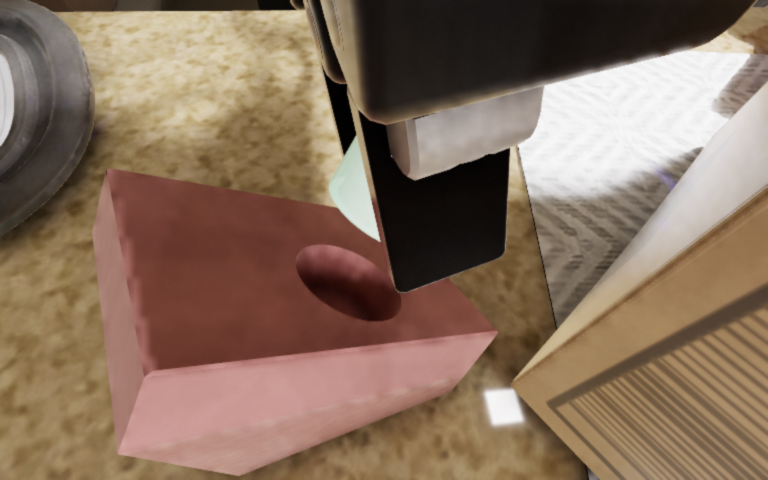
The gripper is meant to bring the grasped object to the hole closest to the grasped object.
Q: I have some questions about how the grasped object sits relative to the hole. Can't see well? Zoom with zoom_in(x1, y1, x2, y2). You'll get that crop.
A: zoom_in(230, 110, 470, 350)
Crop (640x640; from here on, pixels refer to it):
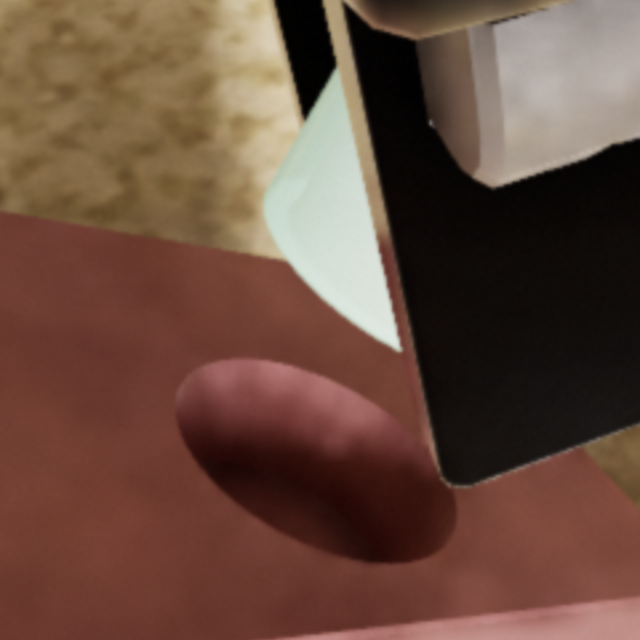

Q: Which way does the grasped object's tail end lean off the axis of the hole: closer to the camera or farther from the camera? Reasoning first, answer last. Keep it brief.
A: Leading end at (398, 276)
10 mm back along its center line: (468, 173)
If it were straight, that would be at (459, 166)
The difference has a component of 1.3 px closer to the camera
At about 3.22 px/mm, that's 1.3 / 3.22 = 0.4 mm
Its tail end leans asin(0.4 / 10) = 2° that way, so its leading end points farther from the camera
Answer: Closer

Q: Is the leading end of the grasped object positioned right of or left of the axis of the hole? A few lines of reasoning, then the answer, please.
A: Leading end at (398, 276), hole at (321, 452)
Gap along the axis ≈ 17.7 mm
Pushed straight in, it lands at (303, 448)
Its miss has a component of 17.7 px left
Scale that way ≈ 11.76 px/mm
Offset = 17.7 / 11.76 = 1.5 mm
Answer: Left

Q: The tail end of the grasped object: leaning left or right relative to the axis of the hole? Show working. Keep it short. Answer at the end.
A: Leading end at (398, 276)
10 mm back along its center line: (468, 173)
If it were straight, that would be at (459, 166)
The difference has a component of 11.2 px right
At about 13.41 px/mm, that's 11.2 / 13.41 = 0.8 mm
Its tail end leans asin(0.8 / 10) = 5° that way, so its leading end points left
Answer: Right

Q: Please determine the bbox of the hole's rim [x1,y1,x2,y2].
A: [175, 358, 457, 564]

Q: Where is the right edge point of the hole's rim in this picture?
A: (456, 526)

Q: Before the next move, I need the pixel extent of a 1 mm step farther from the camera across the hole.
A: 5.9

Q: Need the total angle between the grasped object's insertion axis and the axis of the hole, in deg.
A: 5°
